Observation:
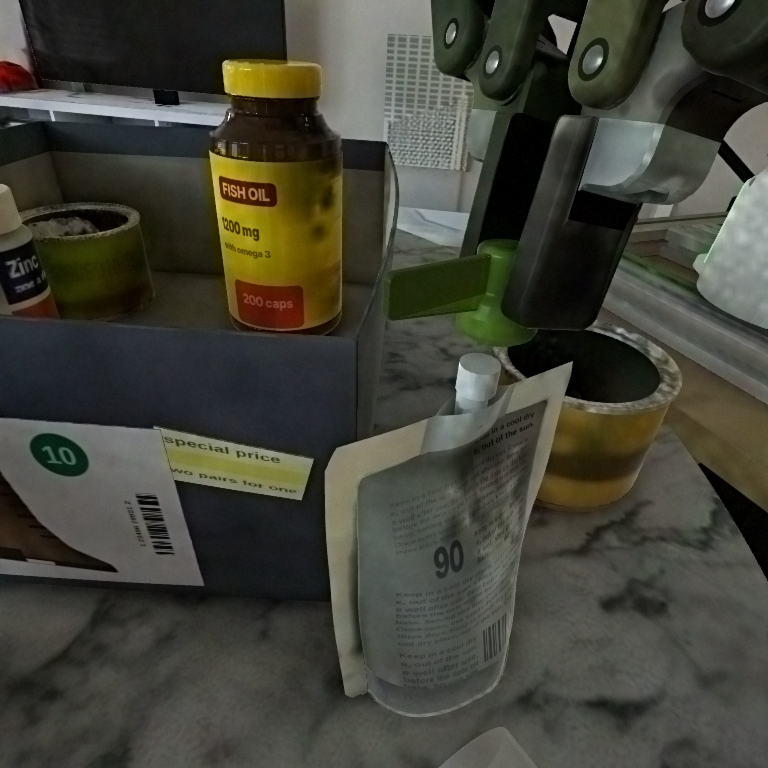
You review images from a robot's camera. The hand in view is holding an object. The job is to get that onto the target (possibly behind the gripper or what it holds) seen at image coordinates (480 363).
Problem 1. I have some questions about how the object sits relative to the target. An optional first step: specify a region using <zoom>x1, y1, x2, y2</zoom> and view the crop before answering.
<zoom>430, 190, 620, 380</zoom>
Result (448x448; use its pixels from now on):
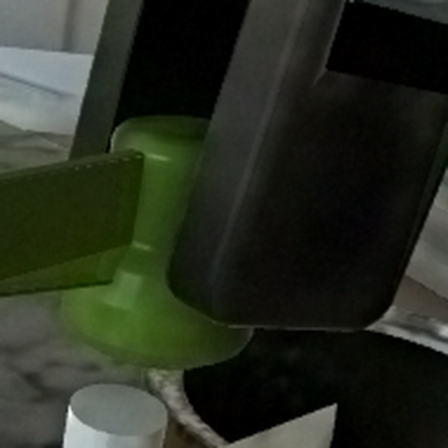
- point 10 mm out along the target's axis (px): [135, 319]
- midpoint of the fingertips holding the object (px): [207, 270]

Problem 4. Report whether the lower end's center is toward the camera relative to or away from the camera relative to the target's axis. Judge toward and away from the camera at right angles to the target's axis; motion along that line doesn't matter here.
away

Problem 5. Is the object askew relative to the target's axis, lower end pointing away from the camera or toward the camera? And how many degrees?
toward, 4.5°

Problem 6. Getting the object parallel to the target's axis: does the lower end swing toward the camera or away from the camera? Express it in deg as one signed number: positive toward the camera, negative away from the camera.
-4.5
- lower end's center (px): [151, 341]
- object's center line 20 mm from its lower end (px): [187, 134]
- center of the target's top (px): [118, 408]
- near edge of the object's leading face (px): [145, 378]
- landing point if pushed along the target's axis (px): [138, 407]
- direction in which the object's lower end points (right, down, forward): [-0.05, 0.87, 0.49]

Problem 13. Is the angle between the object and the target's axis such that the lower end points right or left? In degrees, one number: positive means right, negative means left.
+1.1
